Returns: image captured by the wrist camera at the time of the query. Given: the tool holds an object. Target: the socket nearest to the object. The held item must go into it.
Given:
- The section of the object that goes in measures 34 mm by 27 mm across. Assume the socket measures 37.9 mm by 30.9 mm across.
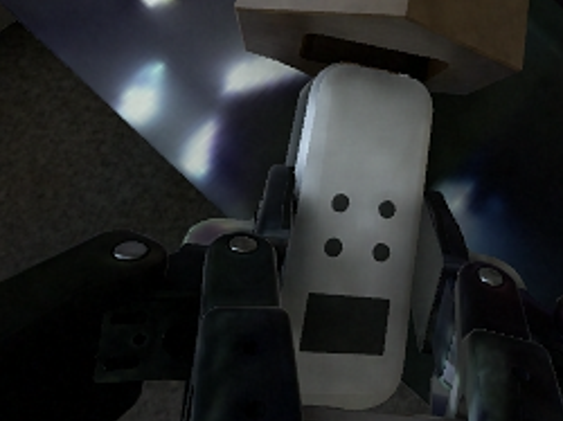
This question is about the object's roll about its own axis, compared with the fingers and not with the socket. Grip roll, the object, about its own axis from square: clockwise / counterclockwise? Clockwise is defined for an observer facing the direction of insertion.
Clockwise

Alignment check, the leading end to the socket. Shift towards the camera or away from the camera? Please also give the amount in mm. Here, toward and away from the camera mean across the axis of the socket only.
Unclear from this view: somewhere between 17.0 mm towards and 5.0 mm towards. I'd look again from closer, or from another side.

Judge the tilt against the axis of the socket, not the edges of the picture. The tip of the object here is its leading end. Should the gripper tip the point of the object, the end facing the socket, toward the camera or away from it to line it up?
Toward the camera

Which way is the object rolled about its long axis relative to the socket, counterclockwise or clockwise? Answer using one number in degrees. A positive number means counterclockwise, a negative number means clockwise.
-8

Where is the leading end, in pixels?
[368, 75]

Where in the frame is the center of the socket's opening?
[370, 60]

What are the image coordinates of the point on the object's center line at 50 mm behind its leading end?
[339, 261]

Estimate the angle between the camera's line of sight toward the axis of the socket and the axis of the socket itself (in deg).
76°

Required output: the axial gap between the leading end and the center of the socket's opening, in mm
2.0 mm

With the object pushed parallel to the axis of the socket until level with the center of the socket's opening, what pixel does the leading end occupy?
[369, 69]
